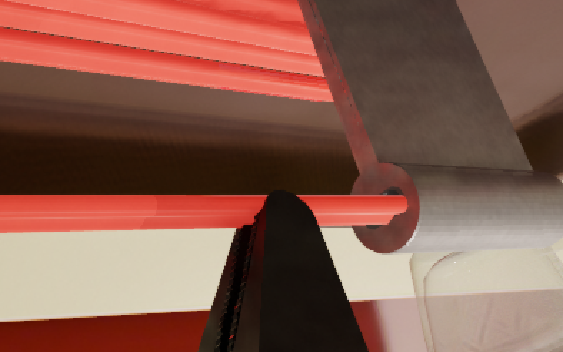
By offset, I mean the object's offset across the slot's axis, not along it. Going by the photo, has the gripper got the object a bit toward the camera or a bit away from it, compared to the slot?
A bit toward the camera, 4 mm.

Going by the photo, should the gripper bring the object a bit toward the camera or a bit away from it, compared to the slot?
A bit away from the camera, 4 mm.

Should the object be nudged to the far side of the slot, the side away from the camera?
Yes

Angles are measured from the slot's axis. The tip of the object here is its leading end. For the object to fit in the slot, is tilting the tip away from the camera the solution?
Yes
